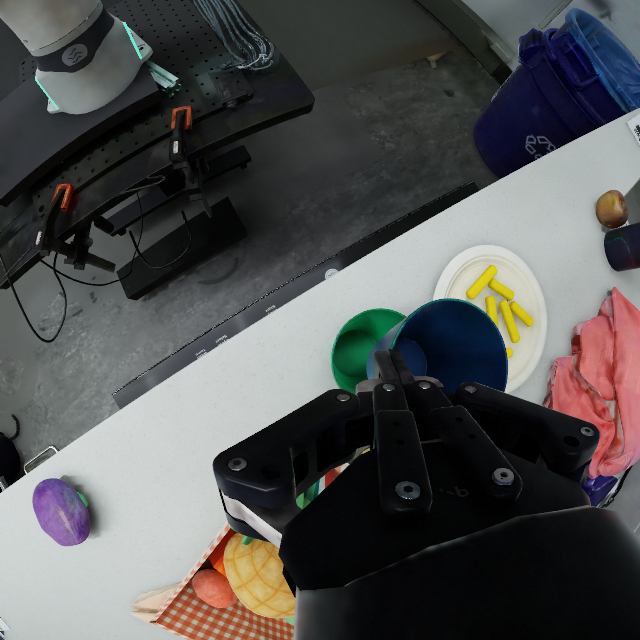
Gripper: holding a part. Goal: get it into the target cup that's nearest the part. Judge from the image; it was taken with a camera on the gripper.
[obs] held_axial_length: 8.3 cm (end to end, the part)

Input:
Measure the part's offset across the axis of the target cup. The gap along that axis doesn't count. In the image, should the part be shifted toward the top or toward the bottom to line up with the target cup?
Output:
Toward the top
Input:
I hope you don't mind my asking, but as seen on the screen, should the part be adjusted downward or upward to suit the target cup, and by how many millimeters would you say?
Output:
Upward, 2.8 mm
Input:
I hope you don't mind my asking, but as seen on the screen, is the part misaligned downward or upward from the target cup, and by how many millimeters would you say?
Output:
Downward, 2.8 mm
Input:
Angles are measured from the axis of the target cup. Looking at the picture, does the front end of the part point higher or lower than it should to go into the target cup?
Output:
lower
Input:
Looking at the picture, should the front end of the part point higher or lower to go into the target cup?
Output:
higher
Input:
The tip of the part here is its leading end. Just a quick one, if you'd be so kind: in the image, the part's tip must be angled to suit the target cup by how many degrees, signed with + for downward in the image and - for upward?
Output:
-4°
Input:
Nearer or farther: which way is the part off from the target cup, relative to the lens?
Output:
Farther
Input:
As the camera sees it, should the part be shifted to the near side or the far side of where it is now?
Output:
the near side
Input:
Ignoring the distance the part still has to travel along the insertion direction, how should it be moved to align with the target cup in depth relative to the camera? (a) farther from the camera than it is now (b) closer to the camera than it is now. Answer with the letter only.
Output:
b
